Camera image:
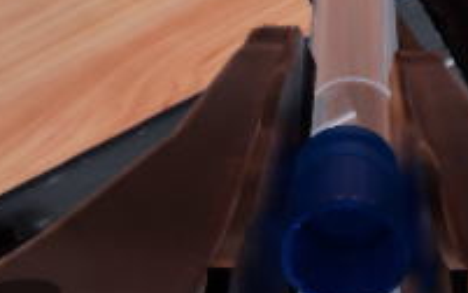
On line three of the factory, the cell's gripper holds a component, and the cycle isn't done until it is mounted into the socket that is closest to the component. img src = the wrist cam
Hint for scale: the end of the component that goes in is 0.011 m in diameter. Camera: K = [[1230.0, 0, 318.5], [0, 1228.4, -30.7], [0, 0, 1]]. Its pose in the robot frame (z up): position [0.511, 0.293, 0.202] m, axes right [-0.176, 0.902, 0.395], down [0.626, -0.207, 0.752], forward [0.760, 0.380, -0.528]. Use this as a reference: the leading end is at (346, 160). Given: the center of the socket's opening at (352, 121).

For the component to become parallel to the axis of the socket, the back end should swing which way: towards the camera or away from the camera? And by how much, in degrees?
0°

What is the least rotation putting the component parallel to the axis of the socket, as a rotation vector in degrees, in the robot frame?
[0, 0, 0]

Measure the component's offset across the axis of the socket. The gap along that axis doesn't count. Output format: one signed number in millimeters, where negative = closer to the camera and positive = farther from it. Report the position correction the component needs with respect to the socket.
3

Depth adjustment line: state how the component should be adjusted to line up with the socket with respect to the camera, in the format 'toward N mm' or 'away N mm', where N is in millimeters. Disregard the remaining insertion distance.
away 3 mm

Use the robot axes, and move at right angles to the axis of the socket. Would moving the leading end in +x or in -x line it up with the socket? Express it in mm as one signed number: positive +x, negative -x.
2

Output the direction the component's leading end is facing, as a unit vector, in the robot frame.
[0.43, 0.46, -0.78]

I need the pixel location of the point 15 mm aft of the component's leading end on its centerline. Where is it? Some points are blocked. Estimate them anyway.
(345, 245)

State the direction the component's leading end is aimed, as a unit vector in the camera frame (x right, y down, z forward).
[0.03, -0.41, 0.91]

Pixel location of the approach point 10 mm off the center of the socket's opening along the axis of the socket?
(351, 168)

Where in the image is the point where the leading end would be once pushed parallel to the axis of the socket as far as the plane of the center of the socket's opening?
(347, 102)

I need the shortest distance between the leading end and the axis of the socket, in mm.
3 mm
